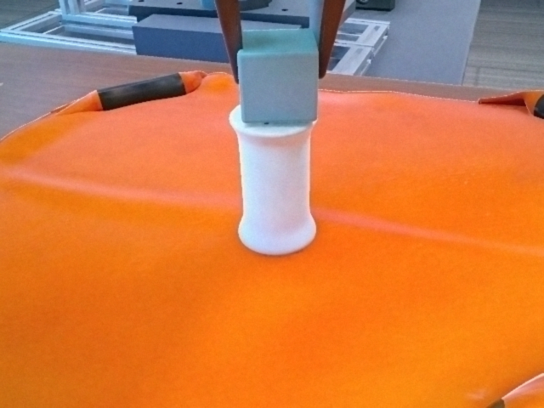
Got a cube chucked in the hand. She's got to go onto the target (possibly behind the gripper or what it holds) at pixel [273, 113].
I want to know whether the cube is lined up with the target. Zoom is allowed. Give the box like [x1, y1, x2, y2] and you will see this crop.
[180, 10, 370, 200]
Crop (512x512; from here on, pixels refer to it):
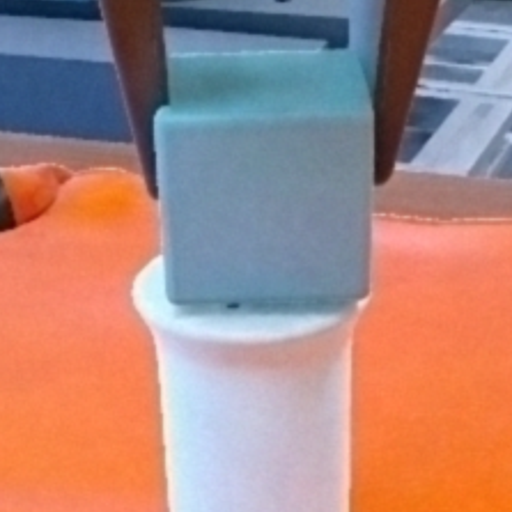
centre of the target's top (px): (251, 278)
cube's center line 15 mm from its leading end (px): (264, 146)
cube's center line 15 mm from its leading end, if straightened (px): (264, 146)
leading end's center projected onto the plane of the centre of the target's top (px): (268, 272)
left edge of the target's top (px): (131, 282)

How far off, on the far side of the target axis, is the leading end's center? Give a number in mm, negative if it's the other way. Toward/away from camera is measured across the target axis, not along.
+1.4

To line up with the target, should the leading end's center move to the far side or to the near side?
near side
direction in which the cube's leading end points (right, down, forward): [0.03, 0.82, 0.56]

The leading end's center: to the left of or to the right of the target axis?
right
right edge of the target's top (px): (372, 273)

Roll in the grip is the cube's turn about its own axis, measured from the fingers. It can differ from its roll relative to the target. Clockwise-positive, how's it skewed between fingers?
+5°

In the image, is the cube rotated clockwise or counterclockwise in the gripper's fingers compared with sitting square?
clockwise
